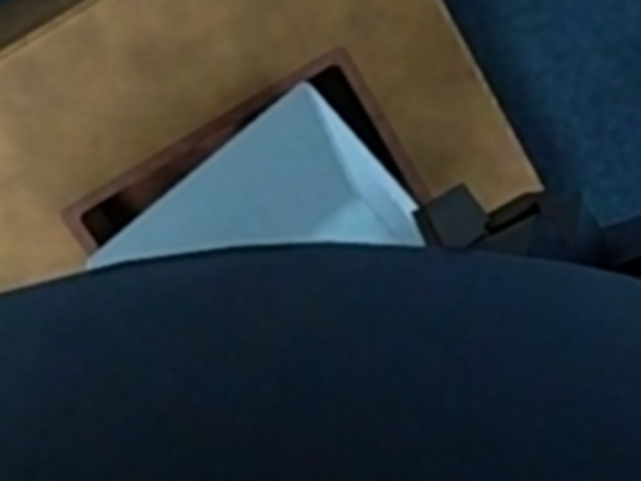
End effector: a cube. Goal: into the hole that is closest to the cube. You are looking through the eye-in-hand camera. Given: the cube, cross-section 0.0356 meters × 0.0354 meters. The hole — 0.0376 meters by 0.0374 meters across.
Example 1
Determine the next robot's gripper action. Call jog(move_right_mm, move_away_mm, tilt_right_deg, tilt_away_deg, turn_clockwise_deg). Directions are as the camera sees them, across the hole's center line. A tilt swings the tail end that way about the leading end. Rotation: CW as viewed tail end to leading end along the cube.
jog(0.1, 0.1, 1, 1, 10)
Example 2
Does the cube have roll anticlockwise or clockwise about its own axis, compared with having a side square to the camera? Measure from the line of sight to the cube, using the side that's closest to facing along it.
Anticlockwise
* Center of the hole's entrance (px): x=279, y=253
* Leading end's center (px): x=283, y=265
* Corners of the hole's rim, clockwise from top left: x=76, y=216, x=337, y=61, x=469, y=287, x=227, y=428
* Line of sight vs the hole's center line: 27°
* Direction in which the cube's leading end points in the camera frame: [-0.16, -0.39, 0.91]
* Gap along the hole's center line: 3.8 mm
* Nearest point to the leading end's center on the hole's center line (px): x=284, y=265
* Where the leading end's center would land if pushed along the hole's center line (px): x=278, y=252
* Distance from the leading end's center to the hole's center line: 0.1 mm
